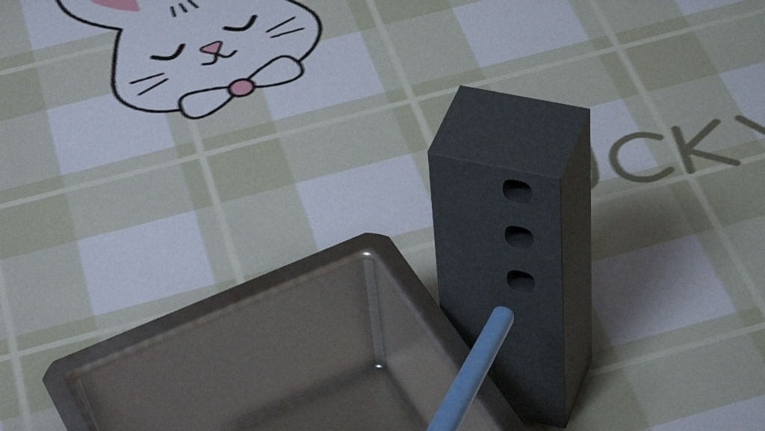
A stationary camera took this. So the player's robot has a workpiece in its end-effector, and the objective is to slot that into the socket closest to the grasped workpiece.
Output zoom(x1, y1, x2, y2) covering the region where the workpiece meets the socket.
zoom(360, 170, 610, 420)
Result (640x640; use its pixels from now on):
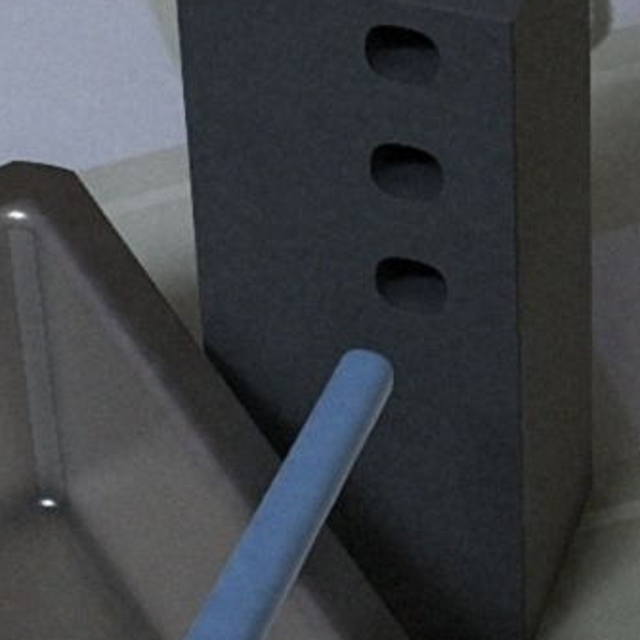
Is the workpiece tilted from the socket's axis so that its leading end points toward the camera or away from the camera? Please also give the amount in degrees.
away, 3°
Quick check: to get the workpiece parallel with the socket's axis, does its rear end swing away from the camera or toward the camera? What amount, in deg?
away, 3°
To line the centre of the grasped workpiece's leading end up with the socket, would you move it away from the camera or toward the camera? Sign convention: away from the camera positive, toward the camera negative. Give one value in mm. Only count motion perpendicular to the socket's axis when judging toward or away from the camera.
1.5
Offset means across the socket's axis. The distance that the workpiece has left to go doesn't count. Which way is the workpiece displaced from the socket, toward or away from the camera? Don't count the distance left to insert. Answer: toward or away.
toward
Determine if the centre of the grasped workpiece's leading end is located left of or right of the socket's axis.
right
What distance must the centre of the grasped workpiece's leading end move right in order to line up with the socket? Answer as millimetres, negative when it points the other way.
-3.9
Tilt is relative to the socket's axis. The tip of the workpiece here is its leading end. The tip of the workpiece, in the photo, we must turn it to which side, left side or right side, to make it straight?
left
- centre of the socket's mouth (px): (406, 172)
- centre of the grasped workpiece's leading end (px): (371, 365)
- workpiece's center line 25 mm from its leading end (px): (271, 552)
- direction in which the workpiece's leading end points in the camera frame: [0.38, -0.61, 0.69]
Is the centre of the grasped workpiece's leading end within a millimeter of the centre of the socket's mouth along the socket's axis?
no
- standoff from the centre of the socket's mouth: 24.1 mm
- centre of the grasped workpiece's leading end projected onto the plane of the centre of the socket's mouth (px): (450, 179)
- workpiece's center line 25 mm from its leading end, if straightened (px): (284, 570)
